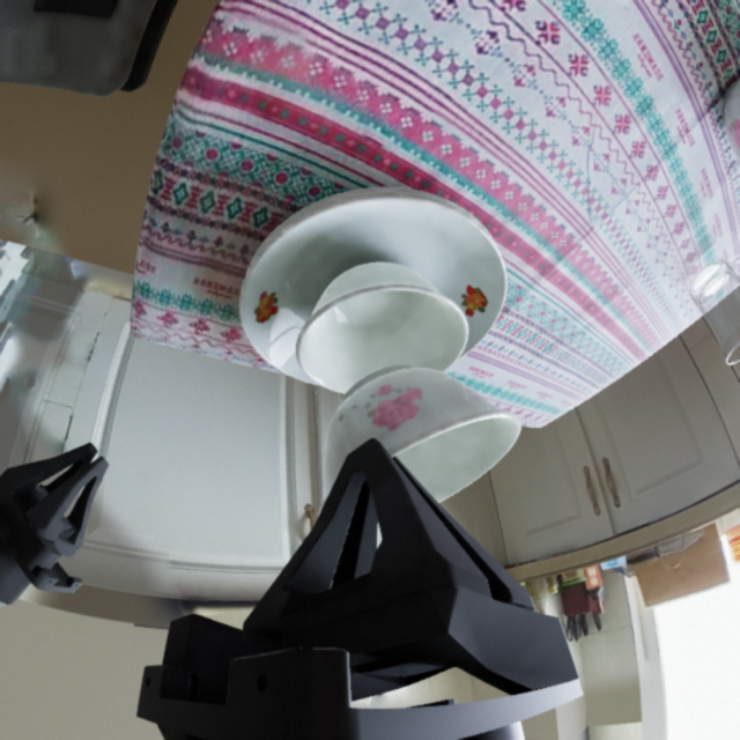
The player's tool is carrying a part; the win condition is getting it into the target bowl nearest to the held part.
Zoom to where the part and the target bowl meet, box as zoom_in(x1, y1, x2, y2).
zoom_in(190, 210, 550, 570)
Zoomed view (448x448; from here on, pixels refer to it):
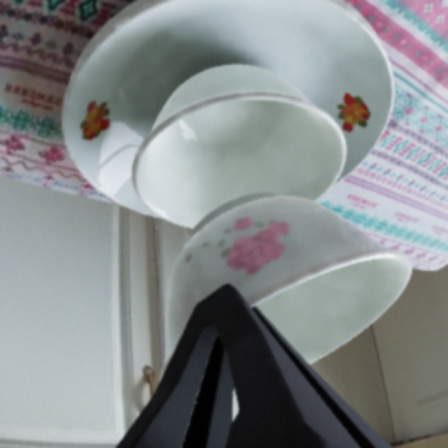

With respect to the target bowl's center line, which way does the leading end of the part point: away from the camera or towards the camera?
Away

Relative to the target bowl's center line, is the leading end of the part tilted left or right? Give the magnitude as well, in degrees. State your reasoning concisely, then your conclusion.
Leading end at (240, 234)
50 mm back along its center line: (290, 331)
If it were straight, that would be at (257, 342)
The difference has a component of 34.3 px right
At about 2.53 px/mm, that's 34.3 / 2.53 = 13.6 mm
Its rear end leans asin(13.6 / 50) = 16° that way, so its leading end points left
So: 16° left

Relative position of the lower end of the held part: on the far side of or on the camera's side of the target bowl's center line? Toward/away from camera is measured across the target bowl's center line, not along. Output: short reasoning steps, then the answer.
Leading end at (240, 234), target bowl at (242, 175)
Gap along the axis ≈ 35.7 mm
Pushed straight in, it lands at (230, 171)
Its miss has a component of 6.2 px towards the camera
Scale that way ≈ 1.22 px/mm
Offset = 6.2 / 1.22 = 5.1 mm
So: Camera's side
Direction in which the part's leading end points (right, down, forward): [-0.37, -0.72, 0.58]
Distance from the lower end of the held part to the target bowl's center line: 7.1 mm
